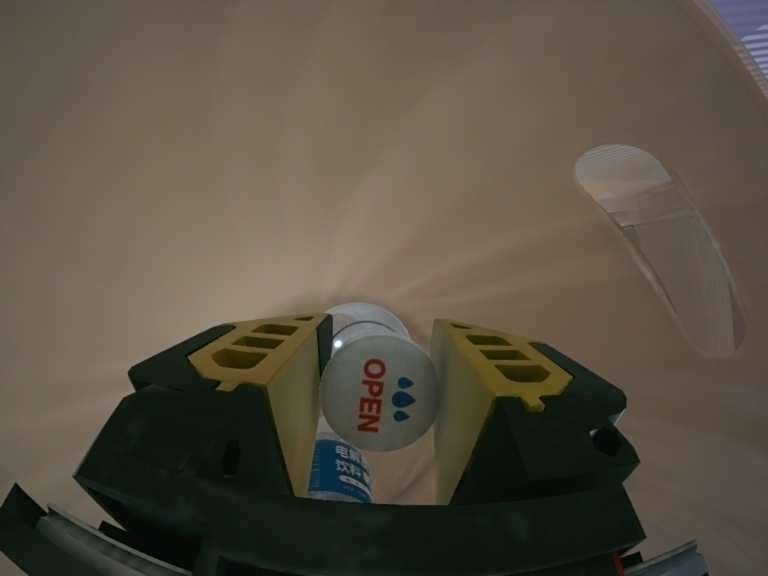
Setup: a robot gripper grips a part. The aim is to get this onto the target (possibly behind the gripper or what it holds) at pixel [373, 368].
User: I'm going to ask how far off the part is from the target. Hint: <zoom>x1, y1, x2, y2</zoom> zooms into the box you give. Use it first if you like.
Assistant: <zoom>300, 290, 480, 470</zoom>
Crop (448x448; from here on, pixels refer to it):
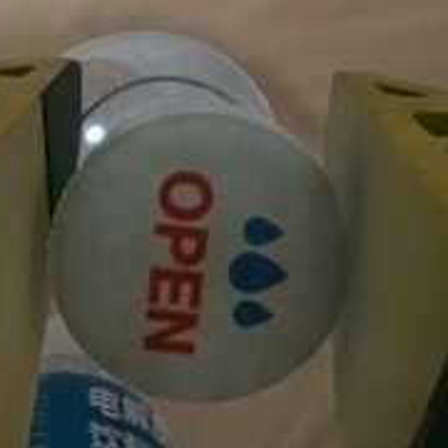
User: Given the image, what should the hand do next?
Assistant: Tilt the part's back end 11° right and 4° toward the top of the picture, pivoting on its leading end. Move the part 3.5 mm toward the top of the picture. Then guide it straight on.
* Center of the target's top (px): (182, 196)
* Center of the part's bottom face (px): (199, 237)
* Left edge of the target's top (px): (79, 197)
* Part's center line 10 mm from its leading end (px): (200, 257)
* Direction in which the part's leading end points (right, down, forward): [-0.03, 0.04, 1.00]
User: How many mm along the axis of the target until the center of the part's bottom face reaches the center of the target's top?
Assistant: Hard to tell when looking along the axis: probably 5 to 19 mm. A look from the side would help.
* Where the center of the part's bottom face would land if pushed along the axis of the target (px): (179, 221)
